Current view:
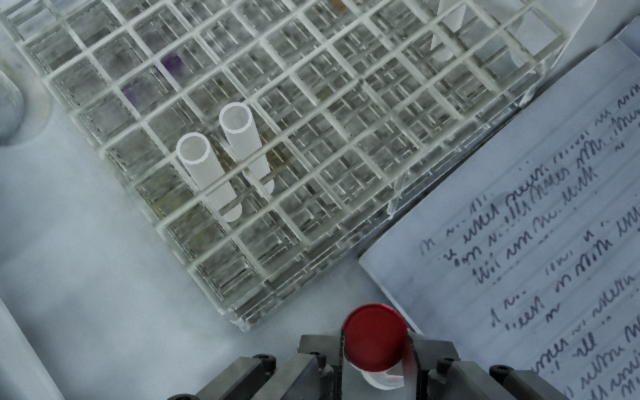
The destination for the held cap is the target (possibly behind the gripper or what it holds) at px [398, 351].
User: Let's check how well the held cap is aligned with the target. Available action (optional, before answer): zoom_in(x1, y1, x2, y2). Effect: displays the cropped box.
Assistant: zoom_in(270, 250, 420, 400)
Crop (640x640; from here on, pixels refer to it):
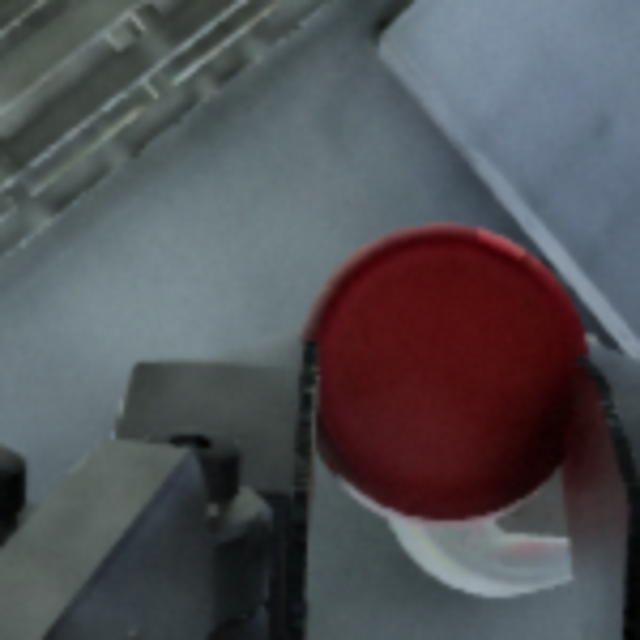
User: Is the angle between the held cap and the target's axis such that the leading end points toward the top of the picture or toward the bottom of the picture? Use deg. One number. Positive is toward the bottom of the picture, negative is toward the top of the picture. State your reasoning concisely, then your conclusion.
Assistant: Leading end at (439, 385)
10 mm back along its center line: (443, 373)
If it were straight, that would be at (447, 373)
The difference has a component of 0.3 px toward the top of the picture
At about 12.96 px/mm, that's 0.3 / 12.96 = 0.0 mm
Its rear end leans asin(0.0 / 10) = 0° that way
Answer: 0
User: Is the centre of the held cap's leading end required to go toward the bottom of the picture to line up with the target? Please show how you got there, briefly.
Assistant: Leading end at (439, 385), target at (548, 432)
Gap along the axis ≈ 5.1 mm
Pushed straight on, it lands at (435, 391)
Its miss has a component of 40.9 px toward the top of the picture
Scale that way ≈ 12.24 px/mm
Offset = 40.9 / 12.24 = 3.3 mm
Answer: Yes
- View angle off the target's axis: 7°
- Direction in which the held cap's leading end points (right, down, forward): [0.05, 0.30, 0.95]
